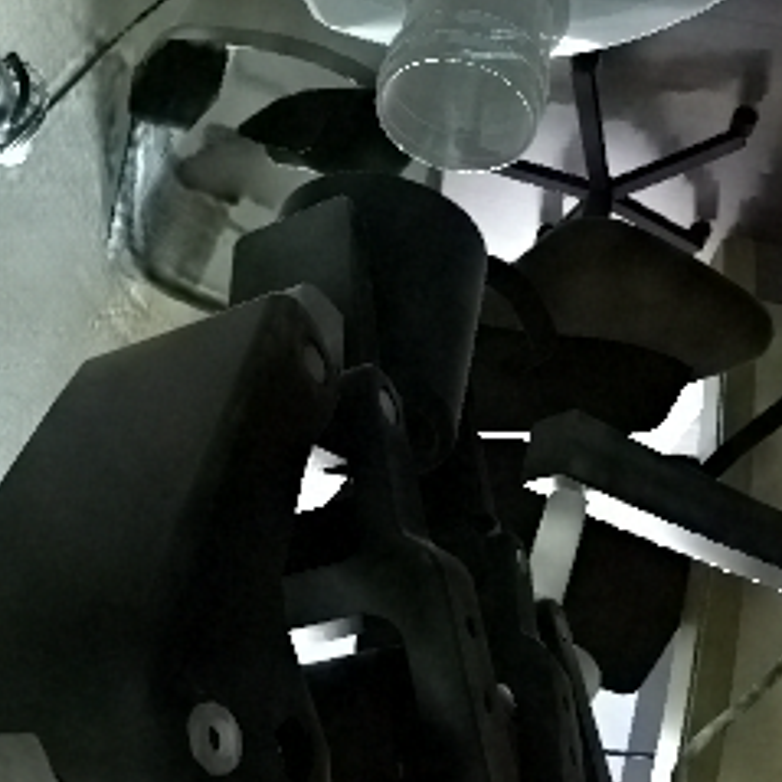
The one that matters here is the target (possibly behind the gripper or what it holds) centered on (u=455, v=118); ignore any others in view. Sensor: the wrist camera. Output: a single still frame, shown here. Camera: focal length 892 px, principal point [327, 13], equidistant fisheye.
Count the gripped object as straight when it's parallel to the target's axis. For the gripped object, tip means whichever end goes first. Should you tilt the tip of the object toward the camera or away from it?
toward

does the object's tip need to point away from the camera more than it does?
no
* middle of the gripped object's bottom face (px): [380, 246]

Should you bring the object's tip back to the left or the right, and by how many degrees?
The right, 3°

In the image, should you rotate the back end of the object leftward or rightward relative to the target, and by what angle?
Leftward, 3°

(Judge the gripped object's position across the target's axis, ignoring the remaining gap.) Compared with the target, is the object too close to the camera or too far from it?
Too far

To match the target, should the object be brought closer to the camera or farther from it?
Closer

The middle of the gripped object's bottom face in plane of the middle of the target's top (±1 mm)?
no
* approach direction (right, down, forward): [0.29, -0.62, 0.73]
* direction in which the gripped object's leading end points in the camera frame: [0.23, -0.56, 0.79]
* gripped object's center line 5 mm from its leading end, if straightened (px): [374, 266]
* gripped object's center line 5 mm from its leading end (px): [375, 265]
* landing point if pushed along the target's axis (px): [415, 135]
